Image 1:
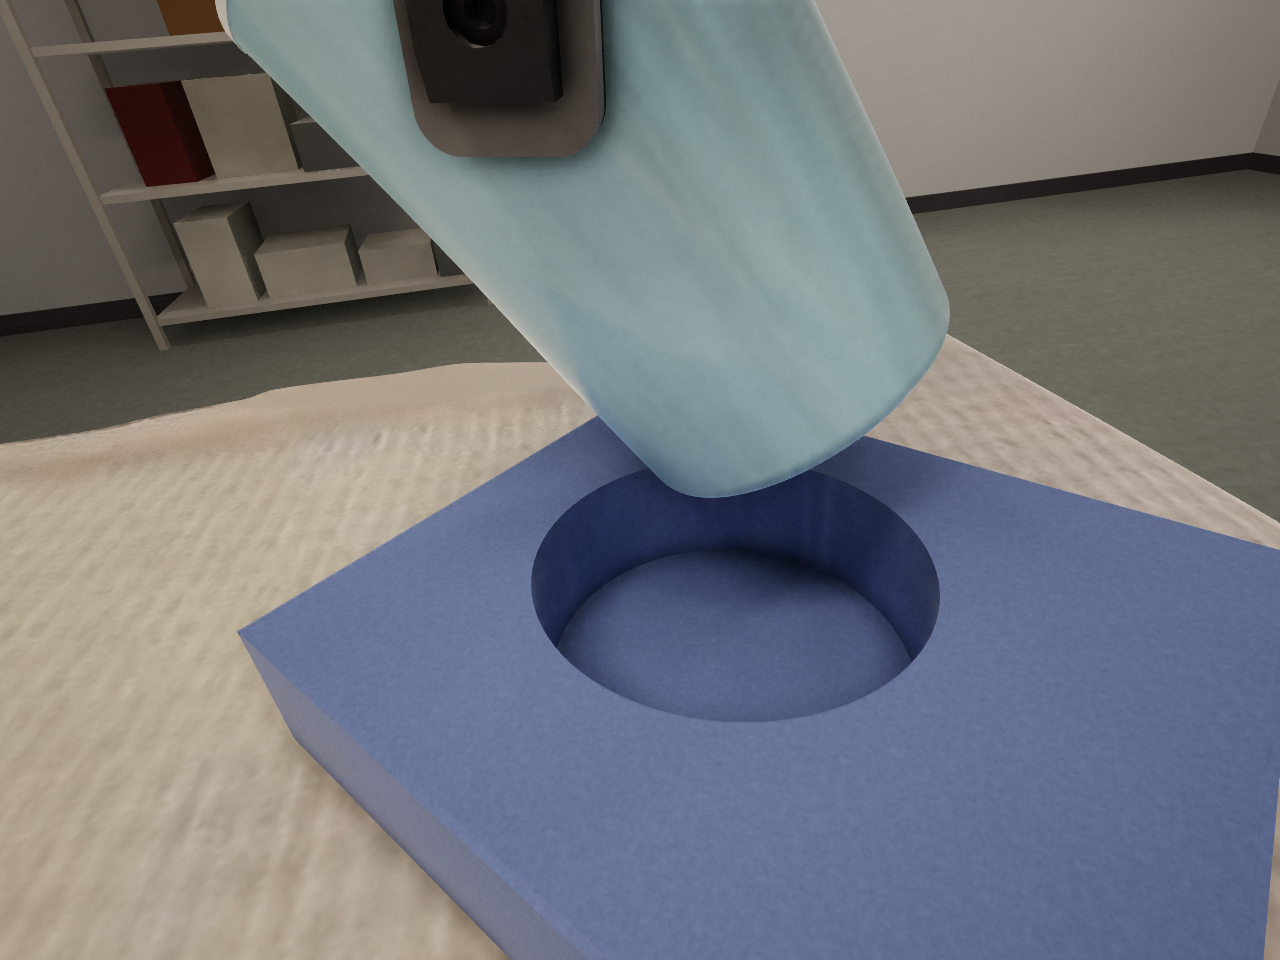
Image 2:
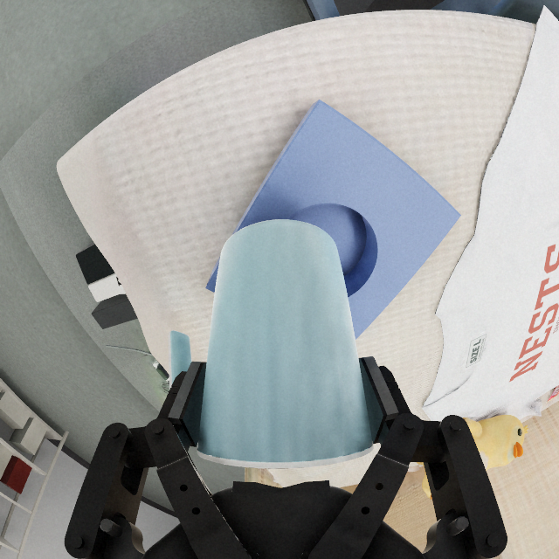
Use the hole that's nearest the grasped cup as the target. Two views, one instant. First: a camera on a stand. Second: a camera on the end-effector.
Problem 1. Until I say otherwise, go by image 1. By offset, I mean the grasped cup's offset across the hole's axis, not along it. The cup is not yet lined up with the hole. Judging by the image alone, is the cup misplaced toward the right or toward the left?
Toward the right
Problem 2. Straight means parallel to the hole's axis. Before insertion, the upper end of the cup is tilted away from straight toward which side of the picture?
Left
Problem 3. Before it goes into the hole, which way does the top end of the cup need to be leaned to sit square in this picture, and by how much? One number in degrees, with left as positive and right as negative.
-33°
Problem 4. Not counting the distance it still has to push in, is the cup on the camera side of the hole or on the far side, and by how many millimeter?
On the far side, 30 mm.
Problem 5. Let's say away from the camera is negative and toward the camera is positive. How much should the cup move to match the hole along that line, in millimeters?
+30 mm
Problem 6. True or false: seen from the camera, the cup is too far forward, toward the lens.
False
